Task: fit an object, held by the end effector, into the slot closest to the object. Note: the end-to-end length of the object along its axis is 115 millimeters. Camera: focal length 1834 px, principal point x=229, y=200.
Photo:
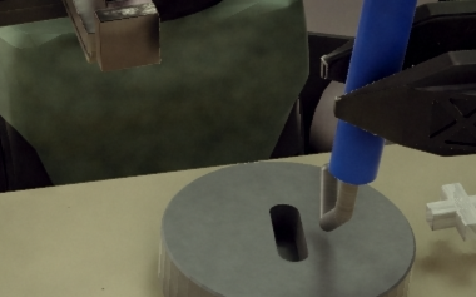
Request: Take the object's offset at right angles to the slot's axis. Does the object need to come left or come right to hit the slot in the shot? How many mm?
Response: Left, 10.3 mm
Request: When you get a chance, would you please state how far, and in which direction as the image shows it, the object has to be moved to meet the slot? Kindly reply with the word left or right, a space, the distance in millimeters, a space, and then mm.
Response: left 10.3 mm
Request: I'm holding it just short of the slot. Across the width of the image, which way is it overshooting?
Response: To the right.
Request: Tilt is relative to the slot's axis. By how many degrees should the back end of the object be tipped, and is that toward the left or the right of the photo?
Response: 3.8°, toward the left.
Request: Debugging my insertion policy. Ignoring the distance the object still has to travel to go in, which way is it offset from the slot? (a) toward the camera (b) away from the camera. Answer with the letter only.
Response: a
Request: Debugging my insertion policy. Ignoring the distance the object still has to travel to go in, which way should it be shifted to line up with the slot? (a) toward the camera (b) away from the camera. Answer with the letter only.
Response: b
